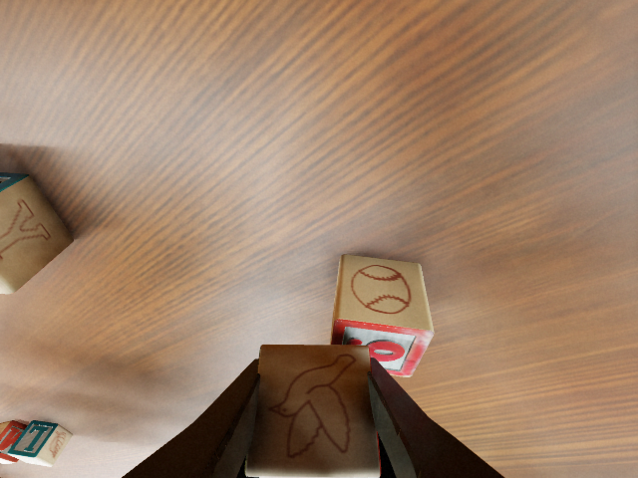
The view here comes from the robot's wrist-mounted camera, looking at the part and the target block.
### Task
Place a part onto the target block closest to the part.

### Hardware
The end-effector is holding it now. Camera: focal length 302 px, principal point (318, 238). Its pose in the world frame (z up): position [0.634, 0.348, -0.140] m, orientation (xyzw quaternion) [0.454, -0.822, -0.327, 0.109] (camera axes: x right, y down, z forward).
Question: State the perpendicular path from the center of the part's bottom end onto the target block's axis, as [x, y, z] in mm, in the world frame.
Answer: [-11.3, -15.7, 0.0]
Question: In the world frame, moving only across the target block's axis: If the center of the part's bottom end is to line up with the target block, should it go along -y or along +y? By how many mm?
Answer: 15.7 mm -y
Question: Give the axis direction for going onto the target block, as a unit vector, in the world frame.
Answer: [0.00, 0.00, -1.00]
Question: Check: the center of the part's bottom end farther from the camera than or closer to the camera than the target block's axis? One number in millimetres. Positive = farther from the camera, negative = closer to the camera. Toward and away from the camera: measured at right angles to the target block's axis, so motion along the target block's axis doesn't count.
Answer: -1.0
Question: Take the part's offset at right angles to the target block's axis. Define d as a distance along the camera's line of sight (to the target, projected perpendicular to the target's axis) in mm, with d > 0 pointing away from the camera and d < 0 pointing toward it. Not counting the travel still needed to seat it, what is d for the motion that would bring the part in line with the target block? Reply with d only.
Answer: 1.0
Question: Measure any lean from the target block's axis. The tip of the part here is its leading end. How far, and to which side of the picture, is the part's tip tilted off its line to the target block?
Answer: 6° to the left
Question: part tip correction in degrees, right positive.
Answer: 6
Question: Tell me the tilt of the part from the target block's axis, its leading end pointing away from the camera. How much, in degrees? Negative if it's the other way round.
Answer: -13
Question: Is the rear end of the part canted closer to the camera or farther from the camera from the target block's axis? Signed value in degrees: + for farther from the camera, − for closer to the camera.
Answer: 13
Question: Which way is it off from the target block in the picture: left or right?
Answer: Left
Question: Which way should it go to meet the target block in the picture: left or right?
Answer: Right
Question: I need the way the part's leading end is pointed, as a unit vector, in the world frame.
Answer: [0.24, -0.03, -0.97]
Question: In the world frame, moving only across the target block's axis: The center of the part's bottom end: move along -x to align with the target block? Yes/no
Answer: yes
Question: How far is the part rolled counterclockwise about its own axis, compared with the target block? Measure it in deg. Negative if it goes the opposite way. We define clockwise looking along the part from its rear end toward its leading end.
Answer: 2
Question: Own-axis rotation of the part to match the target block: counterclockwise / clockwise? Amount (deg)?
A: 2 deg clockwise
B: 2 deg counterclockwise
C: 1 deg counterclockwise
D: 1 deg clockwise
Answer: A
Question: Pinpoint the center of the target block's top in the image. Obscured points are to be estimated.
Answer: (376, 351)
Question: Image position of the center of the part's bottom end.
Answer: (315, 358)
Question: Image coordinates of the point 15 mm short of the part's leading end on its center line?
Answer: (314, 412)
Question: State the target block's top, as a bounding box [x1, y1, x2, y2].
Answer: [327, 318, 436, 378]
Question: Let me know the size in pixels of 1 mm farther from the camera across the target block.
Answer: 1.7
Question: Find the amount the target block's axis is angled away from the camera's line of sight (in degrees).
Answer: 60
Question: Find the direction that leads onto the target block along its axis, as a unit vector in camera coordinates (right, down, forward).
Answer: [0.12, -0.64, 0.76]
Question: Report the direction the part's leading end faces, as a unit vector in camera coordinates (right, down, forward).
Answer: [0.01, -0.79, 0.61]
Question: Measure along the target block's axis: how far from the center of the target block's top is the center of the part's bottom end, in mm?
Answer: 5.1 mm
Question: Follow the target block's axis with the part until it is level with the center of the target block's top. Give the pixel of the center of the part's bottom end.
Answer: (317, 344)
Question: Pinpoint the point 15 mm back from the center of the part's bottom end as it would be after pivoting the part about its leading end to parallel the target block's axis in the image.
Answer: (308, 408)
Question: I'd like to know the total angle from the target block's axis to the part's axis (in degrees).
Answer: 14
